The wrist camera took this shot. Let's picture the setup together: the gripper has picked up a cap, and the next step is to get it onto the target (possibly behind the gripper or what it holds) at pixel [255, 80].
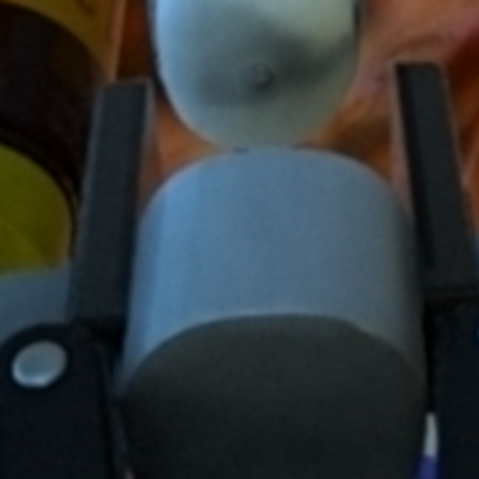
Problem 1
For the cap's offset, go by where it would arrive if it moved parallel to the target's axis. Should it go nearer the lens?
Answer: Yes
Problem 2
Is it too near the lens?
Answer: No
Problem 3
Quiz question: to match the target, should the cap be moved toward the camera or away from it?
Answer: Toward it
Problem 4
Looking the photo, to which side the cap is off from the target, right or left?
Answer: Right
